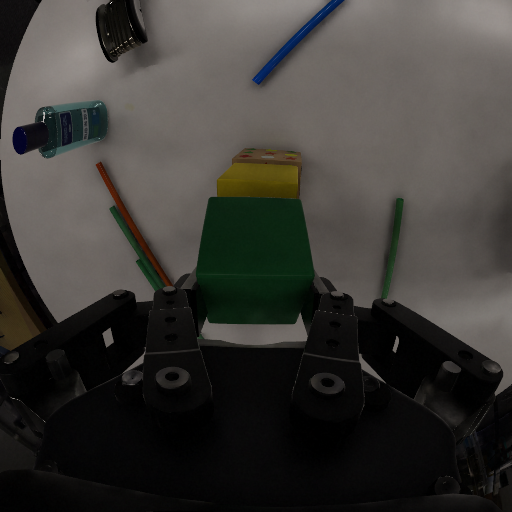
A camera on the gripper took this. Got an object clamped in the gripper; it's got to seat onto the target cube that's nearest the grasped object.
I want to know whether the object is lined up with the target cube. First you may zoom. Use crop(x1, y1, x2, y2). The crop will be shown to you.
crop(130, 140, 330, 340)
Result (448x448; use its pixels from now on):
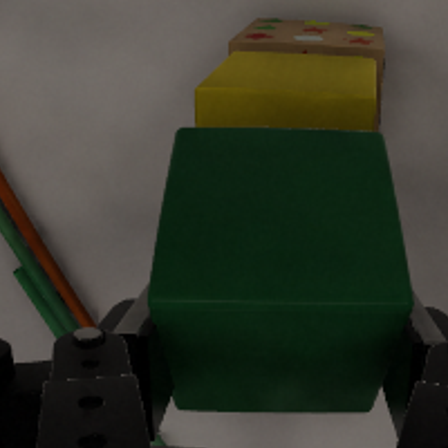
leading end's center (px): x=277, y=196
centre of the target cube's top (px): x=281, y=176
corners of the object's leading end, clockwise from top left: x=176, y=122, x=384, y=128, x=356, y=256, x=191, y=253
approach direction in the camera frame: [0.14, -0.52, 0.84]
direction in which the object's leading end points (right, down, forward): [-0.01, -0.79, 0.62]
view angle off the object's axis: 46°
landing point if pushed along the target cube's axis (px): x=283, y=176
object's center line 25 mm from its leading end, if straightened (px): x=260, y=244

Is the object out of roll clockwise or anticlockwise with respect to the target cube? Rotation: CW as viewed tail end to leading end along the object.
clockwise

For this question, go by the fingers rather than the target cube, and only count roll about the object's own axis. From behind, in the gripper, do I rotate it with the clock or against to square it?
against

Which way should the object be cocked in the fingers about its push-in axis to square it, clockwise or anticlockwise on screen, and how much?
anticlockwise, 2°

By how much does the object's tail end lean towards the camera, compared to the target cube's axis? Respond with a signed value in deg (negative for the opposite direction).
-17

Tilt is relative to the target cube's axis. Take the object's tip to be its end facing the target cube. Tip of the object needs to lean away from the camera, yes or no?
Yes

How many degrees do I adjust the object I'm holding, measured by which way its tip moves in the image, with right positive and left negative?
14°

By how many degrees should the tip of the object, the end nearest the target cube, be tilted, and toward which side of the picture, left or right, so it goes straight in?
14° to the right
